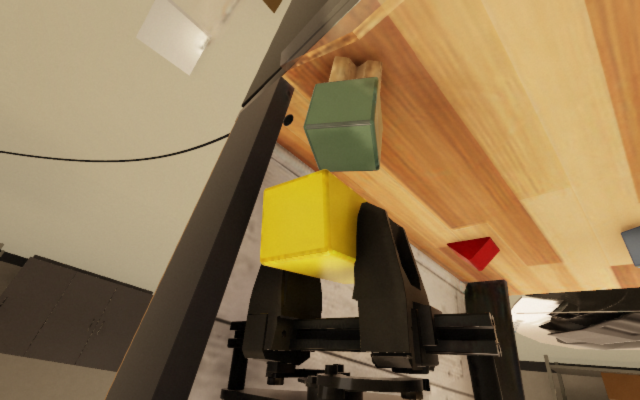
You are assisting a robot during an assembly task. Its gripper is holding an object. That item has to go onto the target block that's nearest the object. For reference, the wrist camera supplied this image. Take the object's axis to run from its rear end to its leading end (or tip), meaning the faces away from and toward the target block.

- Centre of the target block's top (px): (342, 150)
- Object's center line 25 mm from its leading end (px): (338, 263)
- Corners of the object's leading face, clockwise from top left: (262, 187), (326, 165), (392, 218), (341, 229)
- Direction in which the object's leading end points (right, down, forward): [-0.01, -0.91, 0.41]
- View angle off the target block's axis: 47.3 degrees
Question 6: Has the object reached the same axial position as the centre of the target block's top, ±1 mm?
No
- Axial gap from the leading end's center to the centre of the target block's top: 20.2 mm
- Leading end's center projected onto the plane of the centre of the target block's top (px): (341, 169)
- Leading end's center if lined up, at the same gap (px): (336, 188)
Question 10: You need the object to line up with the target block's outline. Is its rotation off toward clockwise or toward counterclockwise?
It's off toward counterclockwise.
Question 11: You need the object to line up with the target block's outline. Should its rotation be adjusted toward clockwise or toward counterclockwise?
It should be adjusted toward clockwise.
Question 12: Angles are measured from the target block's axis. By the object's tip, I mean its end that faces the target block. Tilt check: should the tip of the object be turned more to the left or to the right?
right
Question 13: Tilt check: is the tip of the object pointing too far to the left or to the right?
left
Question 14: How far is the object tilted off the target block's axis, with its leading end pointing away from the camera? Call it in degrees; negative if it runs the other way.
-8.7
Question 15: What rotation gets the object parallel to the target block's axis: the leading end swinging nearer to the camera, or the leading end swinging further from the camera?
Further
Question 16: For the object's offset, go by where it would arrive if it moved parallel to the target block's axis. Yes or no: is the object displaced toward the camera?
No
